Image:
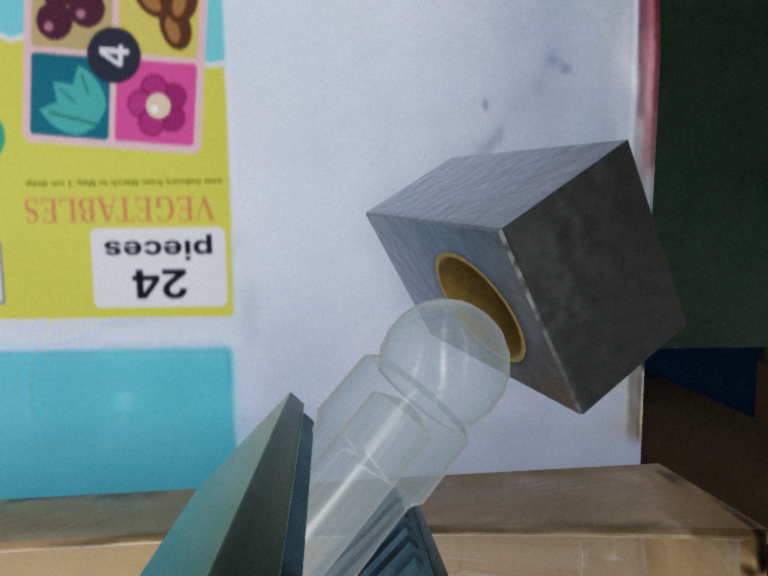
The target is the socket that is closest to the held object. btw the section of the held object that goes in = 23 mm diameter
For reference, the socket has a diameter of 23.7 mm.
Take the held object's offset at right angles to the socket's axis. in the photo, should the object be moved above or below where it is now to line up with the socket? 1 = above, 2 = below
1

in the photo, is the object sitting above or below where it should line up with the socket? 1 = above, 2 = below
2

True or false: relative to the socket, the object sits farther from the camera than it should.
False

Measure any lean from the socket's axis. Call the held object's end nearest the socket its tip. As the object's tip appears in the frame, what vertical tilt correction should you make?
Tip tilted down

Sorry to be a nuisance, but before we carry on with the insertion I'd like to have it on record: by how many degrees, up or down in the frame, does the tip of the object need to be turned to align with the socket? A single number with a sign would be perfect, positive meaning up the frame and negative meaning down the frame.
-13°
